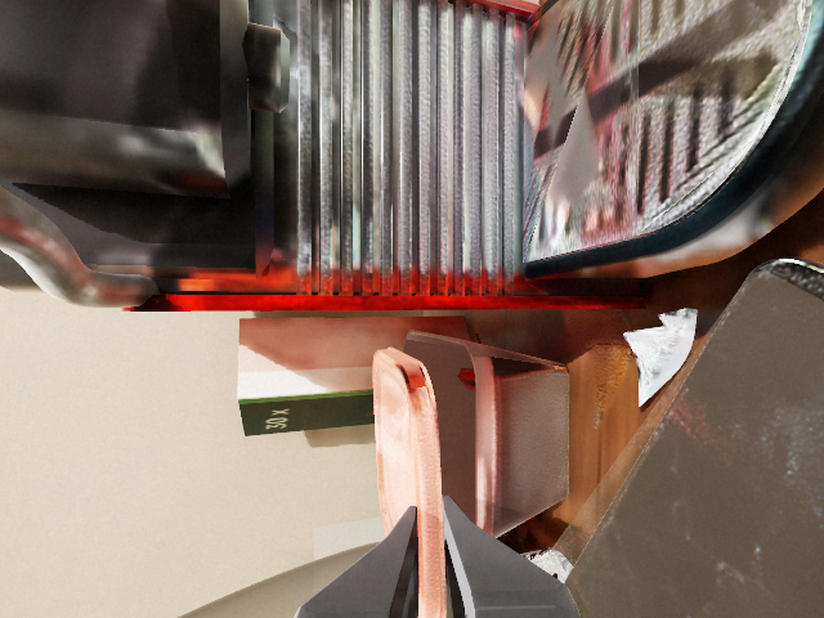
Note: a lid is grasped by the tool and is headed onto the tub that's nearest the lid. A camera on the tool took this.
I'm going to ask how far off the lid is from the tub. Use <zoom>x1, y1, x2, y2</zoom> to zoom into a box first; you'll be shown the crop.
<zoom>270, 168, 720, 618</zoom>
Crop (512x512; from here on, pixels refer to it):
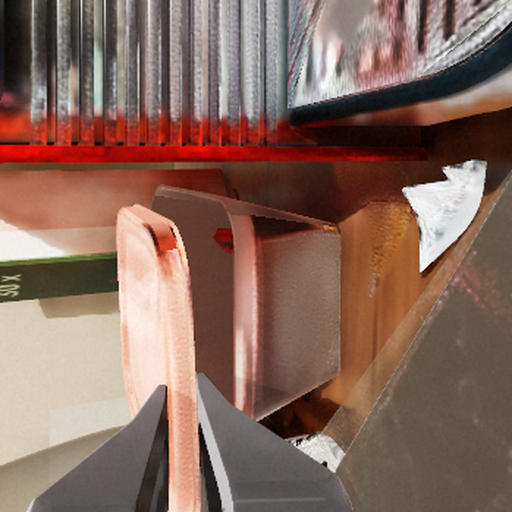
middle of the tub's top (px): [184, 292]
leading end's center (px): [158, 333]
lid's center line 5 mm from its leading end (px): [146, 334]
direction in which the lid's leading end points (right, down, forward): [0.97, -0.05, 0.23]
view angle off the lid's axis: 79°
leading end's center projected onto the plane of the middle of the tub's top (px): [195, 328]
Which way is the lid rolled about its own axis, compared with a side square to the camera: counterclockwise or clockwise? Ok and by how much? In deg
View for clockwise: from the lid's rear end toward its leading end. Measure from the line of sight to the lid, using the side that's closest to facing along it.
clockwise, 21°
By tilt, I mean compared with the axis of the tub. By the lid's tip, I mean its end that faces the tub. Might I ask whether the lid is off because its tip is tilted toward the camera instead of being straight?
Yes
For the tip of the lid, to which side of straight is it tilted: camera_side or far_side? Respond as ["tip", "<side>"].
["tip", "camera_side"]
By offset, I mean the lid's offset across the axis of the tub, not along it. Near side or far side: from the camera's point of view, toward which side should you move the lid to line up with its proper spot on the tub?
Far side
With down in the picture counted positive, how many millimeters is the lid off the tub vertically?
16 mm
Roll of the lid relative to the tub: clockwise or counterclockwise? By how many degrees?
counterclockwise, 1°
